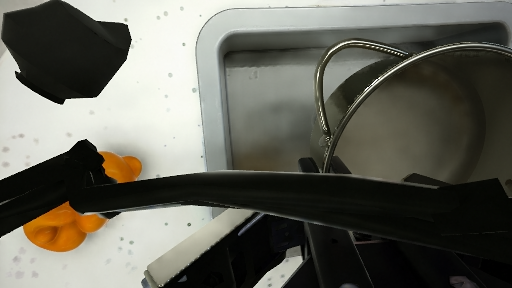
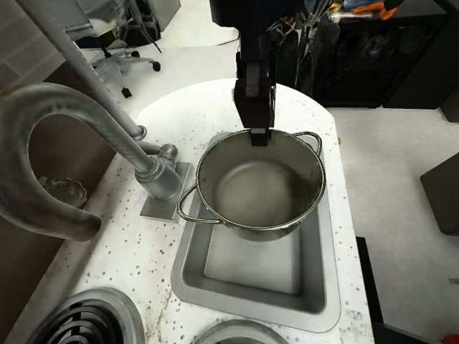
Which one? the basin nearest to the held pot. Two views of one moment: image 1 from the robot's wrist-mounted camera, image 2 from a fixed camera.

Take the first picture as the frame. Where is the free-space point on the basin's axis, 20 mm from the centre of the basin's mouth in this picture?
(389, 144)

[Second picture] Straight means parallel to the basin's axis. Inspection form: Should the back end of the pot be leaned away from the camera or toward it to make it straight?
The back end should be leaned 7° toward the camera.

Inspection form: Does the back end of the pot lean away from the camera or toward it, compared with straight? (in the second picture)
The back end leans 7° away from the camera.

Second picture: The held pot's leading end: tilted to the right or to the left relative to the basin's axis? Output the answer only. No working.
Right

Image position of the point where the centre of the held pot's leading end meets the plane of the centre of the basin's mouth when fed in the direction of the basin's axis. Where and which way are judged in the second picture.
(257, 202)

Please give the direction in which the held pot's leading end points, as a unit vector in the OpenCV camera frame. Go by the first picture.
[-0.07, -0.29, 0.95]

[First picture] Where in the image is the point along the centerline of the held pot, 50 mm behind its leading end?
(432, 167)

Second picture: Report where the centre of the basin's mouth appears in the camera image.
(256, 201)

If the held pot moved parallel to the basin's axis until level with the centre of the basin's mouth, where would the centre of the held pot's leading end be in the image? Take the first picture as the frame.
(374, 136)

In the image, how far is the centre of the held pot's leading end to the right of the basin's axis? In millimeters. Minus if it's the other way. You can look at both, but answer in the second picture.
1

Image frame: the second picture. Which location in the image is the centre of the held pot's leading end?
(257, 197)

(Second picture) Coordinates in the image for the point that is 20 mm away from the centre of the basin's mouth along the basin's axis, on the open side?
(257, 195)

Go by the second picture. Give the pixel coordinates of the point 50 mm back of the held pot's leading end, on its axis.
(257, 174)

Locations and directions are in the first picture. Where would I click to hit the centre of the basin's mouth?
(373, 137)

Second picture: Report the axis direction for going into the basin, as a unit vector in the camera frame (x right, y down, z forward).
[0.12, 0.51, 0.85]

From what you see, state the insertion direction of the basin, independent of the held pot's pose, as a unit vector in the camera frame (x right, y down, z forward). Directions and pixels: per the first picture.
[-0.19, -0.24, 0.95]

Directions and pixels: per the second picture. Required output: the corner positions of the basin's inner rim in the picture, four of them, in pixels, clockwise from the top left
(217, 137), (313, 141), (327, 317), (178, 285)

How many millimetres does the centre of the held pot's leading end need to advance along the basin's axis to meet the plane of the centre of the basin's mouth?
17 mm

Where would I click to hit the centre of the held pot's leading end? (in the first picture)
(387, 141)

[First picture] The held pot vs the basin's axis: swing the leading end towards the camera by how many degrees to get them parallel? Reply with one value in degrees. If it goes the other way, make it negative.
6

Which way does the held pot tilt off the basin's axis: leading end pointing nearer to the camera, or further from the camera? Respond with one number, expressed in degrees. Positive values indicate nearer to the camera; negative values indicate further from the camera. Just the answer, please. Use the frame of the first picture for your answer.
-6
